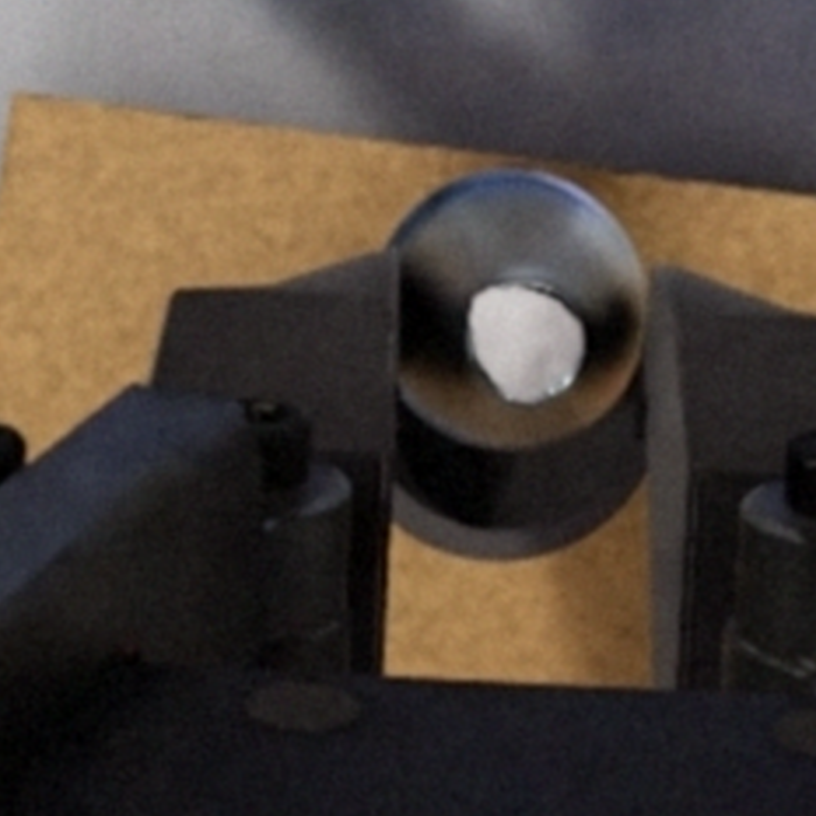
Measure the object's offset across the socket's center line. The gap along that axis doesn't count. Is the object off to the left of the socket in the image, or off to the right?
It's off to the right.
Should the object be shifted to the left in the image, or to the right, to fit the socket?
It should be shifted to the left.
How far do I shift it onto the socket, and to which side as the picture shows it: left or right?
2.2 mm to the left
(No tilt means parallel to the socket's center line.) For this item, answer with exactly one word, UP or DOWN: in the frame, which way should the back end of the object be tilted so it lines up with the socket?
UP
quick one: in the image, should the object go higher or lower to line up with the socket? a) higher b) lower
b
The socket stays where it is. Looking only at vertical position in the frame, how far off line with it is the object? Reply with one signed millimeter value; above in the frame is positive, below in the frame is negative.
+3.9 mm
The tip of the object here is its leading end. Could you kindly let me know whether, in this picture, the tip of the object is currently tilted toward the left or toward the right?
The tip is tilted toward the left.
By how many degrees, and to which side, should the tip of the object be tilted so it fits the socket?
7° to the right
